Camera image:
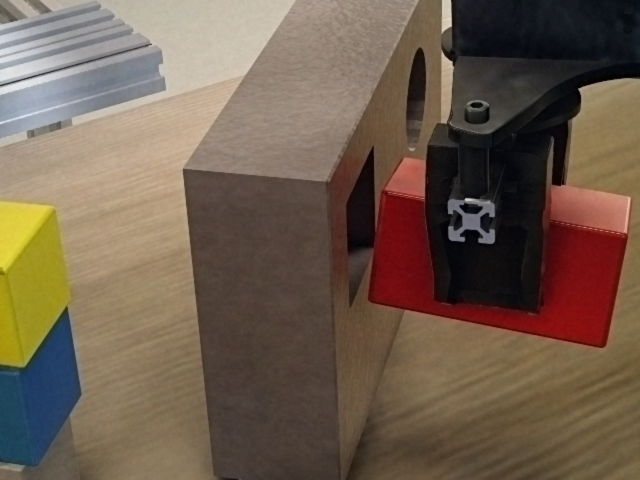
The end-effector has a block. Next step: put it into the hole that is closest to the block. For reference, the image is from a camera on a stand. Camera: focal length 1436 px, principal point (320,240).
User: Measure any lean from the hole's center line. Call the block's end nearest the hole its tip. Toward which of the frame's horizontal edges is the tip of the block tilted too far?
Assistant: Toward the top edge

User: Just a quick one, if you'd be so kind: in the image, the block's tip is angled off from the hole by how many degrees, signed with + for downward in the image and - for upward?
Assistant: -5°

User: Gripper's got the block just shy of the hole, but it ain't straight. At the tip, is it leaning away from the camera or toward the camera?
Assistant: Toward

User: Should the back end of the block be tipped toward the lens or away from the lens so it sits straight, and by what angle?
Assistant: Toward the lens, 2°
